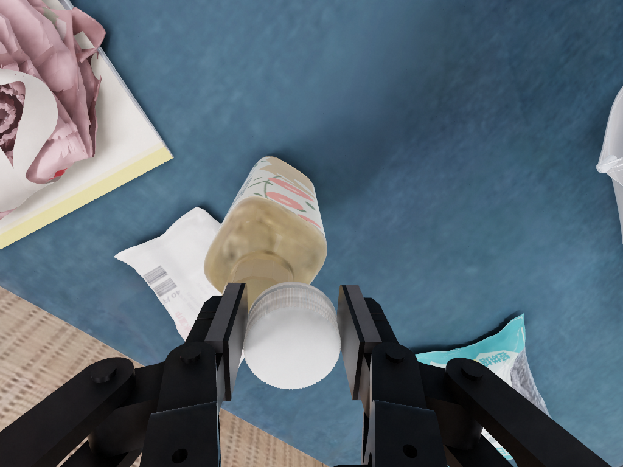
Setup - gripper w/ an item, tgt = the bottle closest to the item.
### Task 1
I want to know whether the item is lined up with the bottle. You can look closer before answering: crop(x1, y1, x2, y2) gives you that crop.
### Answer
crop(180, 220, 420, 460)
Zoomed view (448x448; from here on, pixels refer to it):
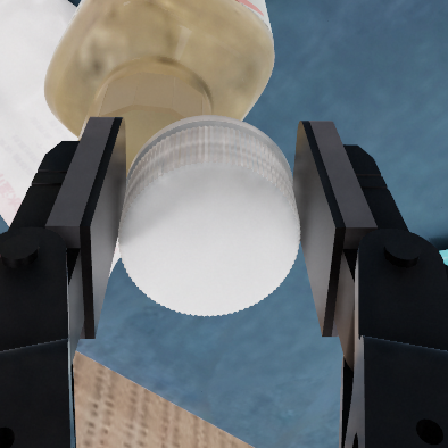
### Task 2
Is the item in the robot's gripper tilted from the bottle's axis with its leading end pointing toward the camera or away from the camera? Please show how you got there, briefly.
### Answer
If it were straight, the item would be seen about 39° from end-on
It's seen about 31° from end-on
Its back end leans 39 - 31 = 8° toward the camera, so its leading end points away from the camera
=> away
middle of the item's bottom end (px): (209, 191)
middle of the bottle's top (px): (145, 164)
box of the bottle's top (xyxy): [74, 104, 214, 219]
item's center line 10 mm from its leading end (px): (210, 217)
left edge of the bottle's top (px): (74, 160)
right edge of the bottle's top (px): (214, 168)
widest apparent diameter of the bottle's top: 140 px
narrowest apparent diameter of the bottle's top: 114 px
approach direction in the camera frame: [-0.06, -0.39, 0.92]
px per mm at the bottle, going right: 4.4
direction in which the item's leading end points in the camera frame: [-0.06, -0.27, 0.96]
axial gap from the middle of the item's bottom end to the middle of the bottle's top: 5.4 mm
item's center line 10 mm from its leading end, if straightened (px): (209, 222)
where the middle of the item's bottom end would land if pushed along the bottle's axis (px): (209, 176)
